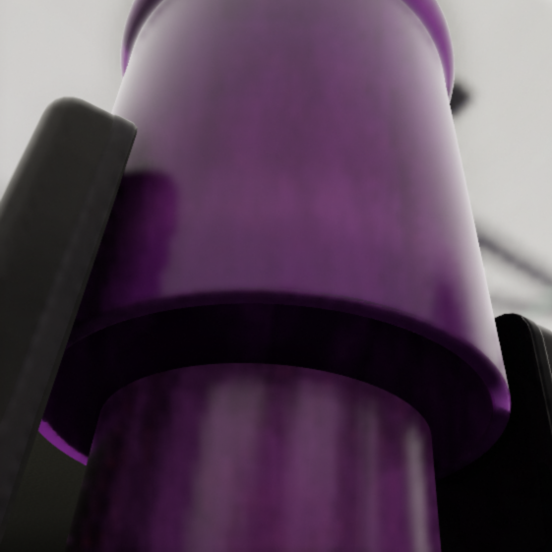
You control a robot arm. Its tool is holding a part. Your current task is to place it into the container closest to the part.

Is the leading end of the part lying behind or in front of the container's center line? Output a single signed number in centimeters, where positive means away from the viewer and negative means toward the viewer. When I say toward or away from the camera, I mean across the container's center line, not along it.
0.0
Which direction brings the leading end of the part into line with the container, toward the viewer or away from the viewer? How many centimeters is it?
0.0 cm
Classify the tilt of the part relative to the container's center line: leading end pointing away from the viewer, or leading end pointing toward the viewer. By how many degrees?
toward, 1°
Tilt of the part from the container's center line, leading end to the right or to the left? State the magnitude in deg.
right, 1°
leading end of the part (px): [266, 441]
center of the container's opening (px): [268, 429]
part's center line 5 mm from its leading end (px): [261, 499]
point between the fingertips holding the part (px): [294, 267]
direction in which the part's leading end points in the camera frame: [0.03, -0.77, 0.63]
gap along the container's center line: 0.1 cm
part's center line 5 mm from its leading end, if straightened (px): [263, 499]
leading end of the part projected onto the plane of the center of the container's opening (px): [267, 428]
